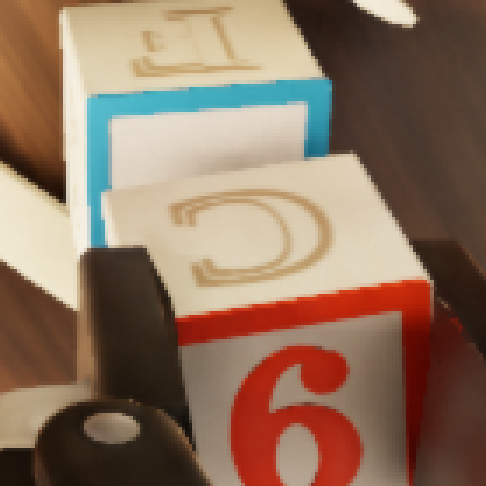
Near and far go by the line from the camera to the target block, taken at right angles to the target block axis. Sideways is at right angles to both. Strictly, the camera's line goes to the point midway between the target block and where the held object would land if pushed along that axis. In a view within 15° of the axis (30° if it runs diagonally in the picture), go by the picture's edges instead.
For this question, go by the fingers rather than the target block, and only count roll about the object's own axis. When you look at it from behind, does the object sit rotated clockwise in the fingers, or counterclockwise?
counterclockwise

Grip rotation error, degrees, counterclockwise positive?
+9°

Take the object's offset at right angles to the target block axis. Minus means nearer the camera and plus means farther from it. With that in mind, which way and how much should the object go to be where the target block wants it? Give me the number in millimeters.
-6.4 mm

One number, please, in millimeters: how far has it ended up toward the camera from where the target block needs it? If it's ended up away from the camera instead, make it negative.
-6.4 mm

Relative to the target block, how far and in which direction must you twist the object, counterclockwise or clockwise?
Twist it 5° clockwise.
